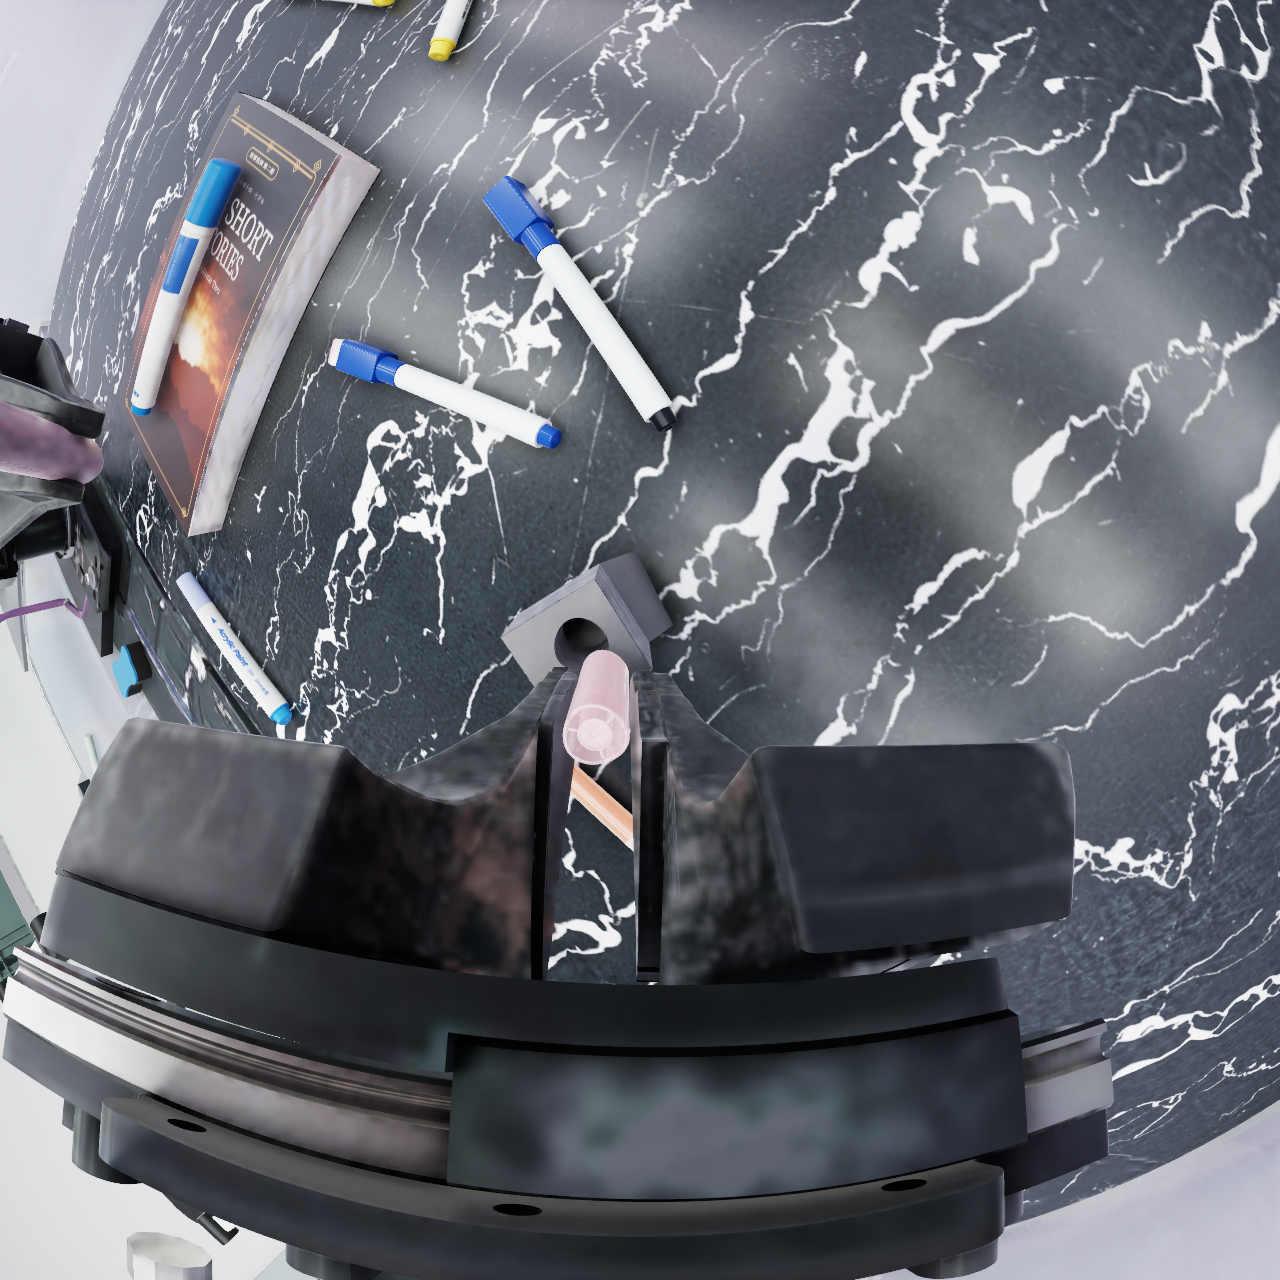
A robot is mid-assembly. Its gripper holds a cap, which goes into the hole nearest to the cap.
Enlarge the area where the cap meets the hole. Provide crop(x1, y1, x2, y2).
crop(530, 570, 690, 730)
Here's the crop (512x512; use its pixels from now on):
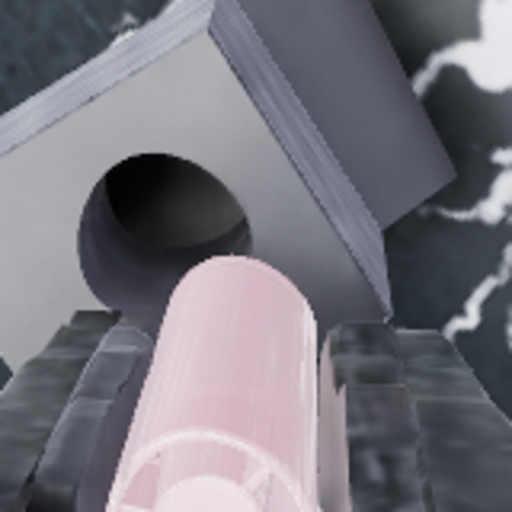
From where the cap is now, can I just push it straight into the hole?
No. Shift the cap 7.0 mm left and 5.2 mm towards the camera. Then guide it straight in.
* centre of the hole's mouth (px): x=162, y=240
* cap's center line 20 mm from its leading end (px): x=224, y=420
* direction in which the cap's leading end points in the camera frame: [-0.01, -0.26, 0.97]
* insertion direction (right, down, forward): [-0.02, -0.26, 0.97]
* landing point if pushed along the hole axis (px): x=239, y=319
